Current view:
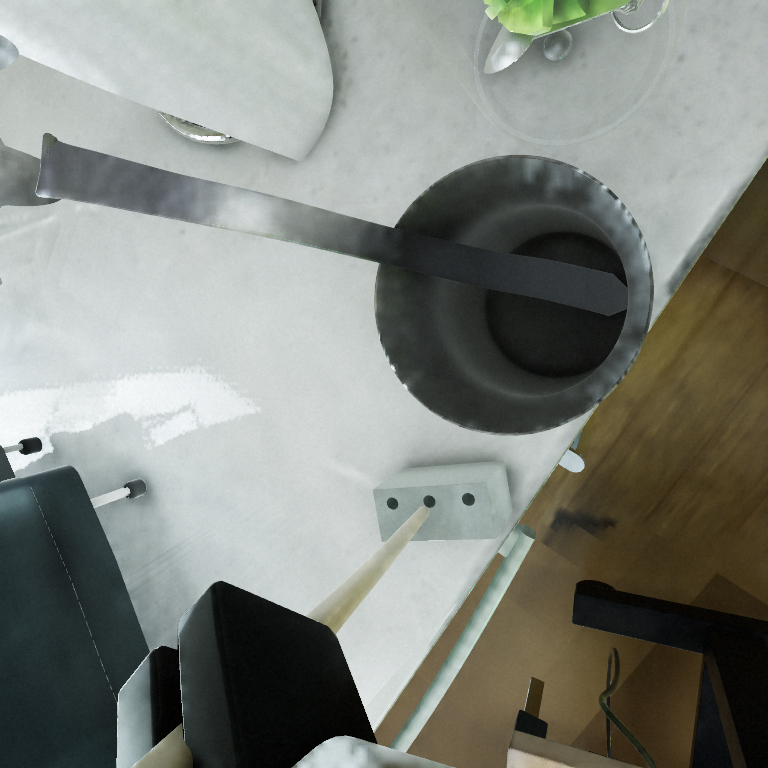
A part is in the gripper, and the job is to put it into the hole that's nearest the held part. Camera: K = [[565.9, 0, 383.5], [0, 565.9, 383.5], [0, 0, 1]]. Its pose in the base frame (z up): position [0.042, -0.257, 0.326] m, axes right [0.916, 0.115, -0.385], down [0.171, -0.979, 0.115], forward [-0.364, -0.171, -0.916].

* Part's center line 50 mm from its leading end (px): (411, 525)
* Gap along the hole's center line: 20.3 mm
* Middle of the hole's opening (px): (429, 501)
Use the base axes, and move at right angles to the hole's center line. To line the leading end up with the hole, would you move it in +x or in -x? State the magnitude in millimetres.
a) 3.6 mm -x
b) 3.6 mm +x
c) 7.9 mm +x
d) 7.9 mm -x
a
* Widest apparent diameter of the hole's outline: 13 px
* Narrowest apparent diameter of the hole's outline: 12 px
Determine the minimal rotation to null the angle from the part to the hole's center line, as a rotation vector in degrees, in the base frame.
[15, -10, 0]
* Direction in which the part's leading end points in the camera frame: [0.17, 0.11, 0.98]
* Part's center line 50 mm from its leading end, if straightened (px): (385, 550)
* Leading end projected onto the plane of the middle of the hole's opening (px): (436, 499)
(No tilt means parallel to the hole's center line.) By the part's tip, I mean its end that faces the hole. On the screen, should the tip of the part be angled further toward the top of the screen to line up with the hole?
Yes
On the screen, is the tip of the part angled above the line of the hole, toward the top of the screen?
No
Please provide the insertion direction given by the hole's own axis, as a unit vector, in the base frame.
[0.00, 0.00, -1.00]
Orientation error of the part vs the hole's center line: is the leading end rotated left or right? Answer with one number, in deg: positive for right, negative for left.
-12
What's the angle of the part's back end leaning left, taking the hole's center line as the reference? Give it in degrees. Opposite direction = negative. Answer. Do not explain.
-12
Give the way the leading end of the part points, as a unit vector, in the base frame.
[-0.18, -0.26, -0.95]
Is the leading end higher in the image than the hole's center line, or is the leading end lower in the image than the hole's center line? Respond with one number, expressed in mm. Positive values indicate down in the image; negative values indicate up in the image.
-1.7
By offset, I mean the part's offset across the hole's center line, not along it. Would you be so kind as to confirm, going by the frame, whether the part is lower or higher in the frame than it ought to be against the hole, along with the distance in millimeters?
Higher, 1.7 mm
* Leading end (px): (424, 511)
